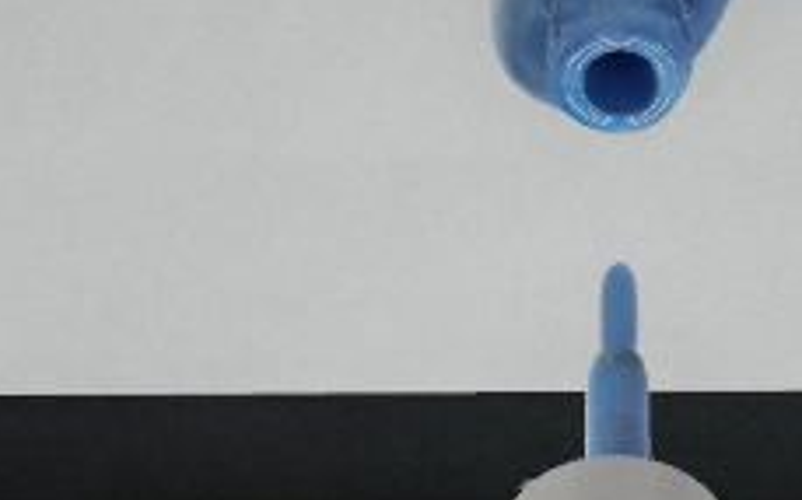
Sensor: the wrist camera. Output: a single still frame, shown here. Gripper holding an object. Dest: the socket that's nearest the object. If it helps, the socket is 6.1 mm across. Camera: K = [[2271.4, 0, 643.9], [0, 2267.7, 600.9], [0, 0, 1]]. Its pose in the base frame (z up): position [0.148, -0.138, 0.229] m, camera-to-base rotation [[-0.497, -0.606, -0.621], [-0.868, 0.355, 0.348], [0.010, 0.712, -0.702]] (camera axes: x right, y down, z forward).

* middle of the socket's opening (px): [620, 83]
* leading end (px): [619, 268]
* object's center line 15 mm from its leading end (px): [618, 379]
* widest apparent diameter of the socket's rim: 71 px
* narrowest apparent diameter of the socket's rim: 62 px
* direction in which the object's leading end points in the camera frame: [0.00, -0.68, 0.73]

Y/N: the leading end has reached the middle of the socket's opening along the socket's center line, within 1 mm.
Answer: no
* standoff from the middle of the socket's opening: 18.5 mm
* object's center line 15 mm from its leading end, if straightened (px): [619, 385]
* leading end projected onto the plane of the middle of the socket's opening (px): [618, 141]

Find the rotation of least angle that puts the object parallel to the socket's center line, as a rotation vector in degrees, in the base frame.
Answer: [-1, -2, 0]

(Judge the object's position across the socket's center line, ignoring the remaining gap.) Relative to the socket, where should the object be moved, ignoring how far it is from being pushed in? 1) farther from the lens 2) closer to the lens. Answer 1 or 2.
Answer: 2

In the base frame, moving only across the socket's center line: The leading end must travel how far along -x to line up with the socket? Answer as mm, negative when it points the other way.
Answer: -5.0

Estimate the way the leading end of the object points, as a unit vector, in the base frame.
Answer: [-0.04, 0.01, -1.00]
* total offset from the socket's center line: 5.9 mm
